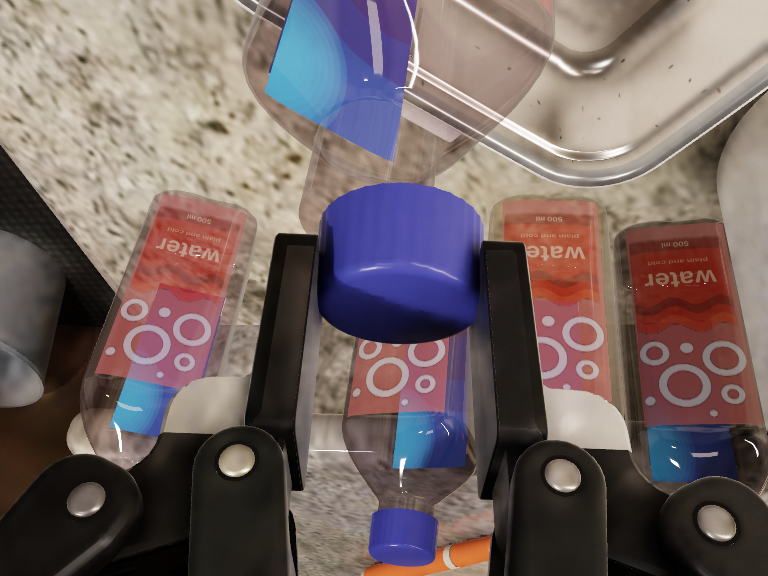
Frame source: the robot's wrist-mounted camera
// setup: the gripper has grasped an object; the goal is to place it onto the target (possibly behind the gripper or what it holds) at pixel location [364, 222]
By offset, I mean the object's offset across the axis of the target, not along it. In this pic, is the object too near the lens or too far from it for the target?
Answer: Too near
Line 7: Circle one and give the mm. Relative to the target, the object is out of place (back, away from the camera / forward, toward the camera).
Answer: Forward, toward the camera, 2.4 mm
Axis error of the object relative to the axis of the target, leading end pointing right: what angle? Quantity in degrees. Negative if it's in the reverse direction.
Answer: -4
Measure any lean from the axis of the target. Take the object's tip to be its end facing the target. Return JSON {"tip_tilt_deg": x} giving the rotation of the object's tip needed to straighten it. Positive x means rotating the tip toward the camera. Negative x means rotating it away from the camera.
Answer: {"tip_tilt_deg": -6}
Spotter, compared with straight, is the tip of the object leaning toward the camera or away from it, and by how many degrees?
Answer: Toward the camera, 6°
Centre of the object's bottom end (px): (401, 232)
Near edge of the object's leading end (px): (411, 182)
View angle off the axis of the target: 50 degrees
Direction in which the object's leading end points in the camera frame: [0.04, -0.87, 0.49]
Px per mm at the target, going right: 5.2
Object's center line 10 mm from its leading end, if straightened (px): (395, 275)
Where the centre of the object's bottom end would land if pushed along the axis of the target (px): (402, 220)
